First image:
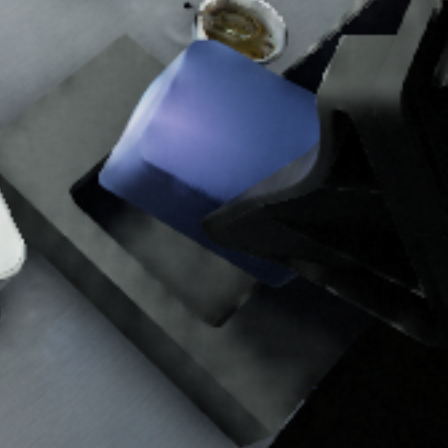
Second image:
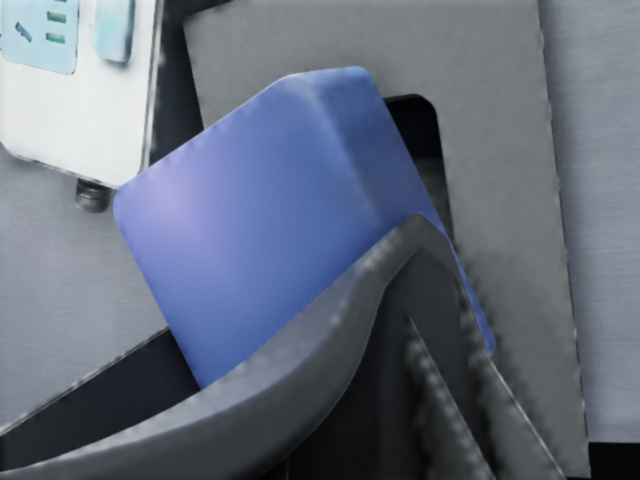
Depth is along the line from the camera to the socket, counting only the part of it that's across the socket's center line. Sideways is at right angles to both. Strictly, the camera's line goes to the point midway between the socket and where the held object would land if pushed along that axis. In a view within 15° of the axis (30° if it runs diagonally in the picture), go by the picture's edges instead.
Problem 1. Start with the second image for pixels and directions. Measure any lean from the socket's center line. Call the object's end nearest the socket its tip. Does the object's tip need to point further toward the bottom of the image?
Yes
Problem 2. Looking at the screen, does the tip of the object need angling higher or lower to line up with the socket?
Lower
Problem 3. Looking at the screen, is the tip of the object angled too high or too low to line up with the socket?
Too high
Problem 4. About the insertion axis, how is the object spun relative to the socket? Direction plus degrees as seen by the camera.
CCW 16.0°
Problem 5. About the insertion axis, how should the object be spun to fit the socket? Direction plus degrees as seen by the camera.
CW 16.0°
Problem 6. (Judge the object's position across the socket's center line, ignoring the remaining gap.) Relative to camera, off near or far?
Near
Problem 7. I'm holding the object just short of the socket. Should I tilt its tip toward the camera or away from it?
Away from the camera.
